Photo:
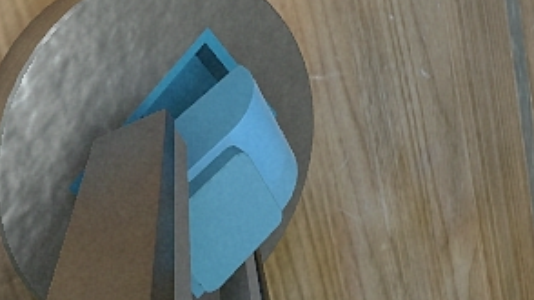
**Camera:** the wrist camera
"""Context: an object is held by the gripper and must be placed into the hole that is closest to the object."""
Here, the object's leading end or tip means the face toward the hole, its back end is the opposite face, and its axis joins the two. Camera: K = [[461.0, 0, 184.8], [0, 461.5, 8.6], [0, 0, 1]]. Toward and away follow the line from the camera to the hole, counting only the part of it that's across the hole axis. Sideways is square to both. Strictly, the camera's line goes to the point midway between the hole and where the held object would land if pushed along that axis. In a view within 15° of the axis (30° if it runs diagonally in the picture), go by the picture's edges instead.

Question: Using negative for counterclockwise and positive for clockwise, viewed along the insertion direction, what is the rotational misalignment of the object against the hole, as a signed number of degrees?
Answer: +7°

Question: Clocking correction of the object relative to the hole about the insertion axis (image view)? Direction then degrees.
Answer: CCW 7 deg

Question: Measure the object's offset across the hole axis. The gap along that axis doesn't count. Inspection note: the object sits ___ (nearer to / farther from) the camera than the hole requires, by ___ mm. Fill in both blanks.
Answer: Nearer to, 1.1 mm

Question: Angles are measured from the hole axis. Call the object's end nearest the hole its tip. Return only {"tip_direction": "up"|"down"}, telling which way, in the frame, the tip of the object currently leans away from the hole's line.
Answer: {"tip_direction": "up"}

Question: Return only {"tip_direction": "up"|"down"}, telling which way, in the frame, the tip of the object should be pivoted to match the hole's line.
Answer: {"tip_direction": "down"}

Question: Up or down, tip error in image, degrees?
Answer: Up 9°
